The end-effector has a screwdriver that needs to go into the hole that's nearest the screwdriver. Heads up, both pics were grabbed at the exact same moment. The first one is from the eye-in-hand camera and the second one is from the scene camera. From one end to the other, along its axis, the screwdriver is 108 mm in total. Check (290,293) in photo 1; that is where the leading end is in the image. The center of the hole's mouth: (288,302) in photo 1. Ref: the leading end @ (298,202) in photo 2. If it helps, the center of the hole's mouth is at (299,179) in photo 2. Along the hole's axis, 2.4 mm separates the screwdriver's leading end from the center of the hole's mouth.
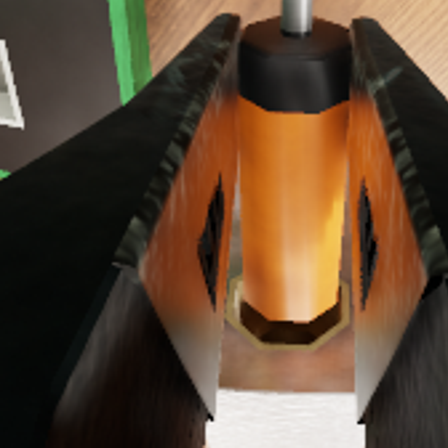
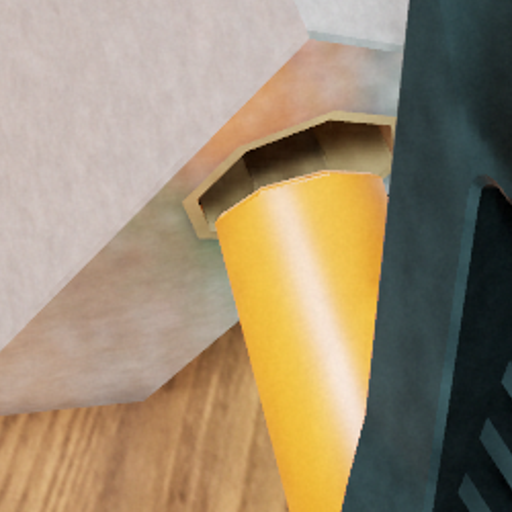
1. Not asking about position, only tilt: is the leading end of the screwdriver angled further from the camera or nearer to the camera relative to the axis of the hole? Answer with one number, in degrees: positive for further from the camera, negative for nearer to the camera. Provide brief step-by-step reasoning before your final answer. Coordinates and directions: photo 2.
If it were straight, the screwdriver would be seen about 66° from end-on
It's seen about 72° from end-on
Its back end leans 72 - 66 = 6° further from the camera, so its leading end points nearer to the camera
=> -6
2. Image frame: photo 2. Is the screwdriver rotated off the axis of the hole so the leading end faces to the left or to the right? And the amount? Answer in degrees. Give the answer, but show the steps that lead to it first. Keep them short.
Leading end at (298,202)
20 mm back along its center line: (348,381)
If it were straight, that would be at (367,370)
The difference has a component of 21.4 px to the left
At about 9.83 px/mm, that's 21.4 / 9.83 = 2.2 mm
Its back end leans asin(2.2 / 20) = 6° that way, so its leading end points to the right
=> 6° right
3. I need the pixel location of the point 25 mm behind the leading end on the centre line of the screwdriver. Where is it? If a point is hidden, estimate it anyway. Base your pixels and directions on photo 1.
(292,203)
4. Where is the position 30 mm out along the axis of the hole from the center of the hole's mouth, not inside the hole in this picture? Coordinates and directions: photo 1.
(288,210)
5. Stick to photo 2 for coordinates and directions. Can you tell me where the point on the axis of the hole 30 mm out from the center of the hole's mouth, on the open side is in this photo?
(404,435)
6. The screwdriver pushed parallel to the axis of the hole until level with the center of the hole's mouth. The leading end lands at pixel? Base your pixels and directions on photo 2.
(291,184)
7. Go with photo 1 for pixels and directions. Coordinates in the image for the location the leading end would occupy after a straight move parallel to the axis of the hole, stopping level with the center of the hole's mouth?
(290,299)
